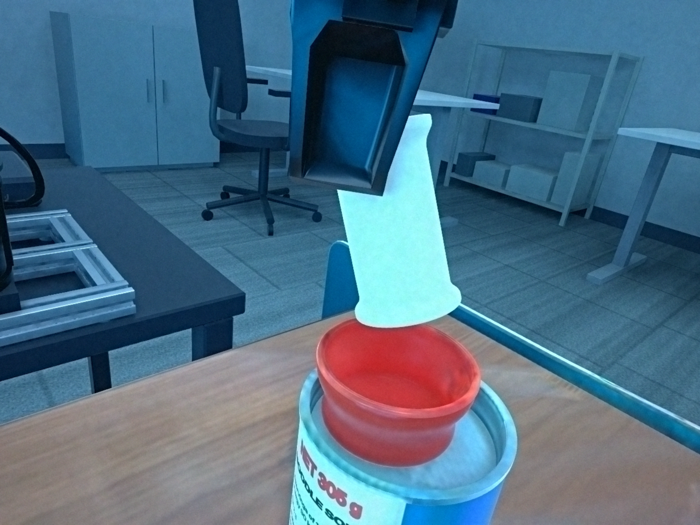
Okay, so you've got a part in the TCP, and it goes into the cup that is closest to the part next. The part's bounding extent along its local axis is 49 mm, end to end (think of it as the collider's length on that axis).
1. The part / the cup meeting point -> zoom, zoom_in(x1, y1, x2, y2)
zoom_in(150, 110, 530, 490)
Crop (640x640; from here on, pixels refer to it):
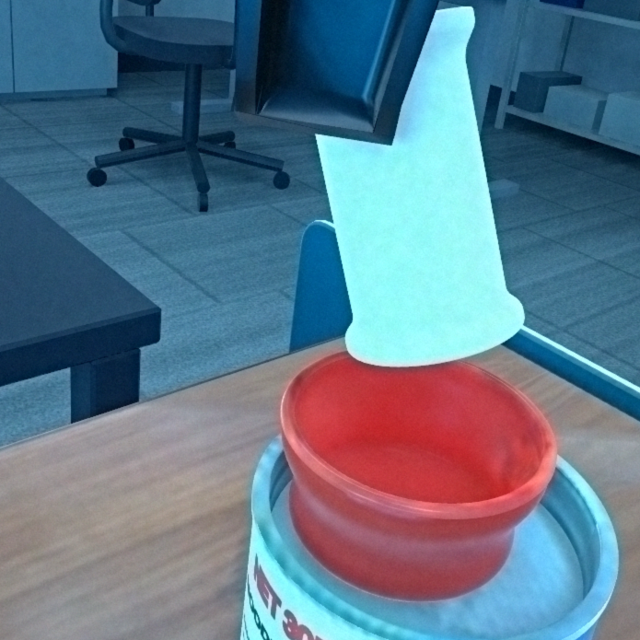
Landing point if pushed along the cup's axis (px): (418, 415)
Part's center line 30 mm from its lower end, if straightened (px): (469, 157)
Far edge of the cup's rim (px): (430, 354)

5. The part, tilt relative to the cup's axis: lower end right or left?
Right

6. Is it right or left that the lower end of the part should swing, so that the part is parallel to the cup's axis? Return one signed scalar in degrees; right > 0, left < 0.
-21
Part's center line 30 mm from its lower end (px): (400, 152)
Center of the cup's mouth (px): (418, 415)
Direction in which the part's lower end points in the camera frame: [0.21, 0.96, 0.21]
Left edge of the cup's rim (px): (297, 388)
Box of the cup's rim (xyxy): [294, 350, 544, 500]
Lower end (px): (434, 332)
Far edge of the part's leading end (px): (443, 304)
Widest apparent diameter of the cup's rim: 253 px
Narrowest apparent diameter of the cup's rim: 142 px
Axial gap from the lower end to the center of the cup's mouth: 16 mm

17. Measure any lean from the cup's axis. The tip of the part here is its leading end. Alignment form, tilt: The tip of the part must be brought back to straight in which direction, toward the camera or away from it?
The tip must be brought back 7° away from the camera.

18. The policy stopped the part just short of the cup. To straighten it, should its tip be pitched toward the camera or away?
Its tip should be pitched away from the camera.

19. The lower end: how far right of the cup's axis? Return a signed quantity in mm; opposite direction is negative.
0
